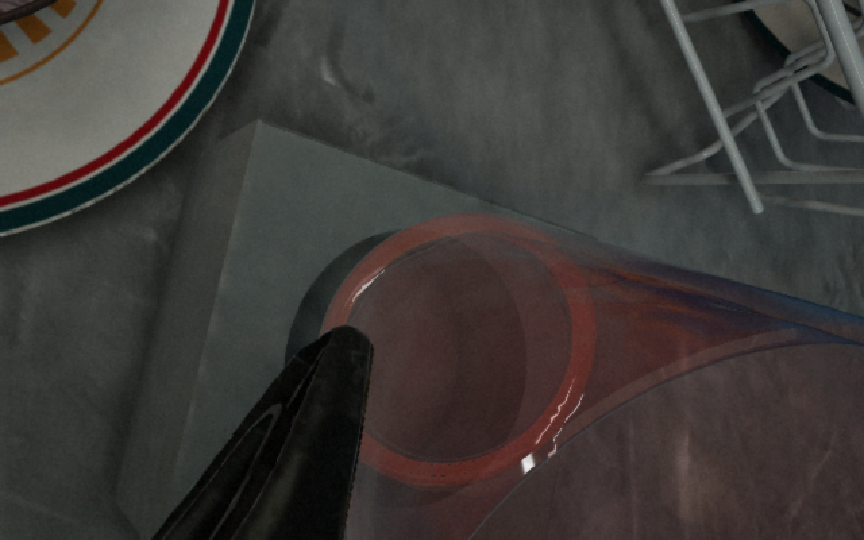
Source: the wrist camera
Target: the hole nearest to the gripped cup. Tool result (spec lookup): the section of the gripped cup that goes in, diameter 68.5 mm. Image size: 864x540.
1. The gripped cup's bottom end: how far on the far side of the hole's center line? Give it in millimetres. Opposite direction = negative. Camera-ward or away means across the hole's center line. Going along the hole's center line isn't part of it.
-9.2
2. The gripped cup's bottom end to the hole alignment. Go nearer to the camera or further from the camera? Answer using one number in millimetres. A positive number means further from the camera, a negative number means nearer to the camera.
9.2
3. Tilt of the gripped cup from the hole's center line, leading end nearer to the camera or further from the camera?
Further
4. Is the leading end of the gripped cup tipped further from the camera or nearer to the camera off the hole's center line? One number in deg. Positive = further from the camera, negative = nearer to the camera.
11
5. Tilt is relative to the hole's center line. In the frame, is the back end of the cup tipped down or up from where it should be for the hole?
down
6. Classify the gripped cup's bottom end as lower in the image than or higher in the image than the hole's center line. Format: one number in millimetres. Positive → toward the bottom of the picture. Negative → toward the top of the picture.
-4.6
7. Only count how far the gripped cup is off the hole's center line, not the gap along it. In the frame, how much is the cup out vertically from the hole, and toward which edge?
4.6 mm, toward the top edge
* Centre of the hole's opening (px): (416, 367)
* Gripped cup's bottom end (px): (460, 352)
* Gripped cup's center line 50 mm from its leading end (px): (561, 476)
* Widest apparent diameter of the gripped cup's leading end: 291 px
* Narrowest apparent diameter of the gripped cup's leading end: 256 px
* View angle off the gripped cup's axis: 29°
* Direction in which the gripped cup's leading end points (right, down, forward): [-0.27, -0.28, 0.92]
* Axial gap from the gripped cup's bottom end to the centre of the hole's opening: 33.6 mm
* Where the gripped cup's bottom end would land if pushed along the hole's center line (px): (386, 344)
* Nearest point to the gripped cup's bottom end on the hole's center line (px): (493, 379)
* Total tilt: 23°
